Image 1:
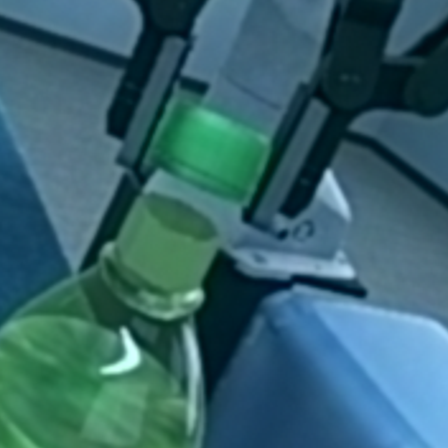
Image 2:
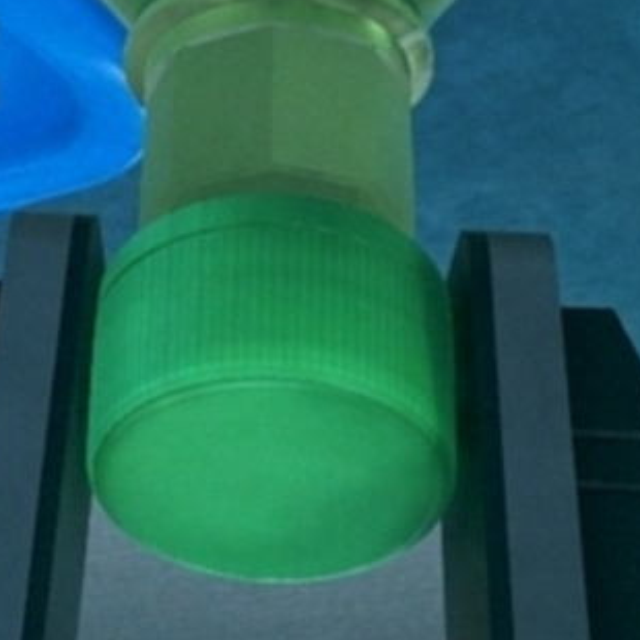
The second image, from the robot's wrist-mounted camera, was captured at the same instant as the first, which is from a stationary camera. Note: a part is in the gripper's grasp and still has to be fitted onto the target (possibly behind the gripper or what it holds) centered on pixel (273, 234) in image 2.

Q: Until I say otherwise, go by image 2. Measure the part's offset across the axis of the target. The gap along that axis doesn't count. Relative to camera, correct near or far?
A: Far
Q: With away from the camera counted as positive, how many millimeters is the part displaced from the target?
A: -2.9 mm
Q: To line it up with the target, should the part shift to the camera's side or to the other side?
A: the other side
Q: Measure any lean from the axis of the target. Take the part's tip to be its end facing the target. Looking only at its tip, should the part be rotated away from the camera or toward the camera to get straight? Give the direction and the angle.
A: Toward the camera, 15°
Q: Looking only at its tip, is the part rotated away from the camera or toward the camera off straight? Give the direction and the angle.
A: Away from the camera, 15°
